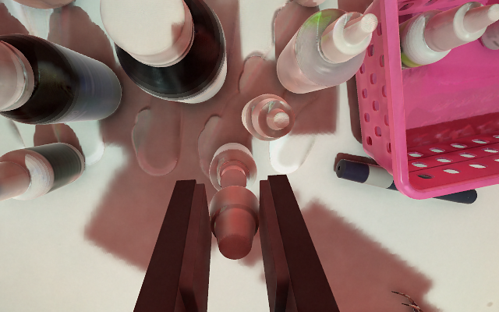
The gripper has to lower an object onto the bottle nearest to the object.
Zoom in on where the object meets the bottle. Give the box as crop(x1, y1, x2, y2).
crop(150, 130, 290, 270)
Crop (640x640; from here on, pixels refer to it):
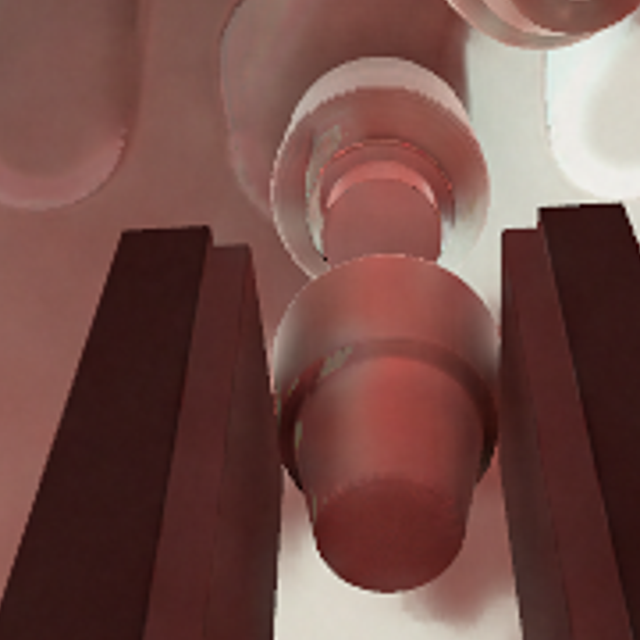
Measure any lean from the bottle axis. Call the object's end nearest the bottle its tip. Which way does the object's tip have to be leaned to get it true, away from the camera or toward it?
Away
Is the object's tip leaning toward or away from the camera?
It's leaning toward the camera.
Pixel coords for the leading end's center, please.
(387, 355)
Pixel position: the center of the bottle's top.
(382, 237)
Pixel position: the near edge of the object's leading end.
(385, 251)
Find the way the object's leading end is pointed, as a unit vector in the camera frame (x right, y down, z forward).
[-0.07, -0.31, 0.95]
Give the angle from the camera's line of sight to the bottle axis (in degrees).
16 deg
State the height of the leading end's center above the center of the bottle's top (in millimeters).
35.2 mm
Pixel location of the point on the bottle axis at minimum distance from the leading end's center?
(383, 351)
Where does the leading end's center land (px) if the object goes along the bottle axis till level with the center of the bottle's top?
(384, 240)
